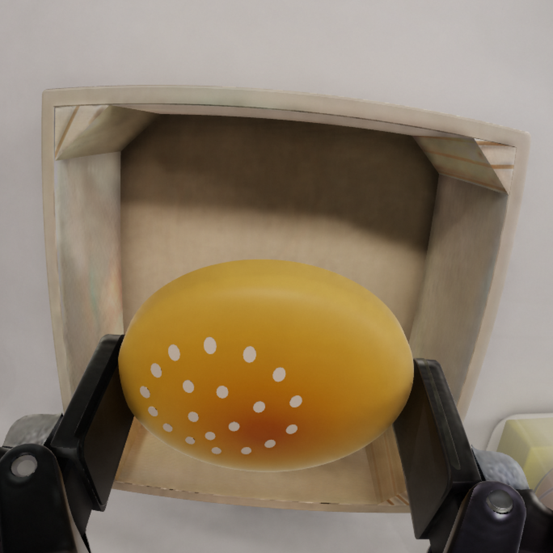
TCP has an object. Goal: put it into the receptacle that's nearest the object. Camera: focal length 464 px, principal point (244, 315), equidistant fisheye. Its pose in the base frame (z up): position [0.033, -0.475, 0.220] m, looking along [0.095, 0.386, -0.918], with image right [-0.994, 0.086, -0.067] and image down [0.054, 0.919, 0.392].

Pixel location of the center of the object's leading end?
(265, 368)

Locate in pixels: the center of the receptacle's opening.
(268, 340)

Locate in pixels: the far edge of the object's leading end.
(262, 440)

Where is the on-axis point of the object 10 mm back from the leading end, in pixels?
(263, 402)

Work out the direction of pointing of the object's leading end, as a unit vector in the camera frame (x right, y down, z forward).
[0.07, -0.69, 0.72]

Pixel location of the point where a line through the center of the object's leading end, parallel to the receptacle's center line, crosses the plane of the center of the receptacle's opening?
(267, 335)

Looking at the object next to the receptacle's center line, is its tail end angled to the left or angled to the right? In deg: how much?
0 degrees

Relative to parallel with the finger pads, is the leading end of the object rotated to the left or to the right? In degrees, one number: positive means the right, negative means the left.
0

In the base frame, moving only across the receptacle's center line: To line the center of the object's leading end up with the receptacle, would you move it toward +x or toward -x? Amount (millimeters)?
0.4 mm -x

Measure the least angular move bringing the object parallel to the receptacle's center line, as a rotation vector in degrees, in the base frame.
[21, -2, 0]

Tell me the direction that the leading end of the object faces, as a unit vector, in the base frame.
[-0.04, -0.35, -0.94]

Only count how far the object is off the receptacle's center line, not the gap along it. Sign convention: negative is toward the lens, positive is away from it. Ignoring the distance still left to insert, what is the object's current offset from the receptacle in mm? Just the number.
-1.6

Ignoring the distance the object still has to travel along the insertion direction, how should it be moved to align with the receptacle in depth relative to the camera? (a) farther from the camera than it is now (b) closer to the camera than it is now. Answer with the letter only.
a

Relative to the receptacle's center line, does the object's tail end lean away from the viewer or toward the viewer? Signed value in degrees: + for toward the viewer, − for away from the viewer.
-21

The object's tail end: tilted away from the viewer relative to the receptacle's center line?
Yes
